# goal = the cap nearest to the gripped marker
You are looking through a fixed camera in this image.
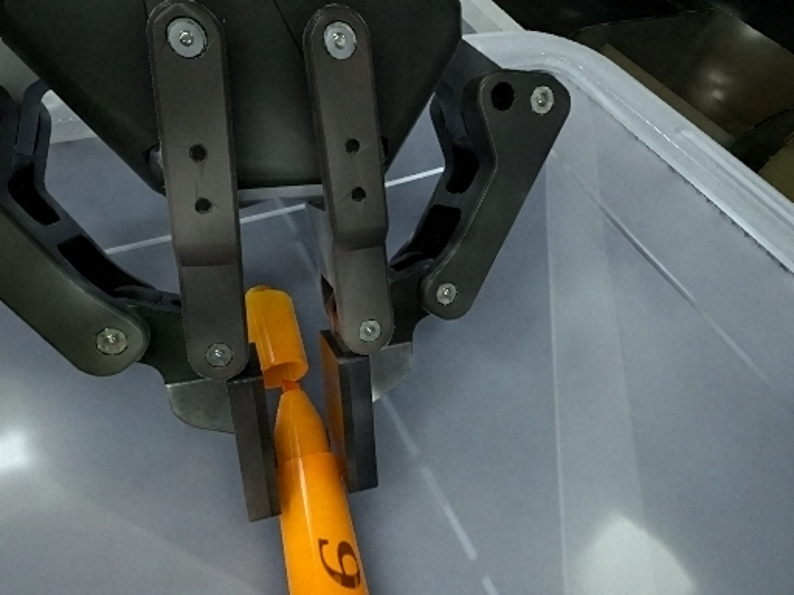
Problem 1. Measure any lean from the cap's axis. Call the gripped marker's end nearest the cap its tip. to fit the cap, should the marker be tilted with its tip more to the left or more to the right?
left
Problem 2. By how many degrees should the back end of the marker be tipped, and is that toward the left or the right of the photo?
4.8°, toward the right.
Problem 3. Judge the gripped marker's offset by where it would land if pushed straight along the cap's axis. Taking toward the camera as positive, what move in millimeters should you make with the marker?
3.0 mm
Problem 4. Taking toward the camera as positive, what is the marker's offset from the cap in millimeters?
-3.0 mm
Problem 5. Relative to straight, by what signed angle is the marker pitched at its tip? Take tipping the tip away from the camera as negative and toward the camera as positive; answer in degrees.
-2.1°
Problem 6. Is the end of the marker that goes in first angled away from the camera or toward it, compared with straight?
away
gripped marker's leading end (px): (287, 379)
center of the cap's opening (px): (281, 374)
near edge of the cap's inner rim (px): (278, 364)
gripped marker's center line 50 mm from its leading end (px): (321, 562)
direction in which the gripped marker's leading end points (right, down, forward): [-0.29, -0.78, 0.55]
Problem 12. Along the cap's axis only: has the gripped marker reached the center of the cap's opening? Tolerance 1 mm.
yes
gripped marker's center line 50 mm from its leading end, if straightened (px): (338, 557)
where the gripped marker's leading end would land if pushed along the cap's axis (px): (287, 377)
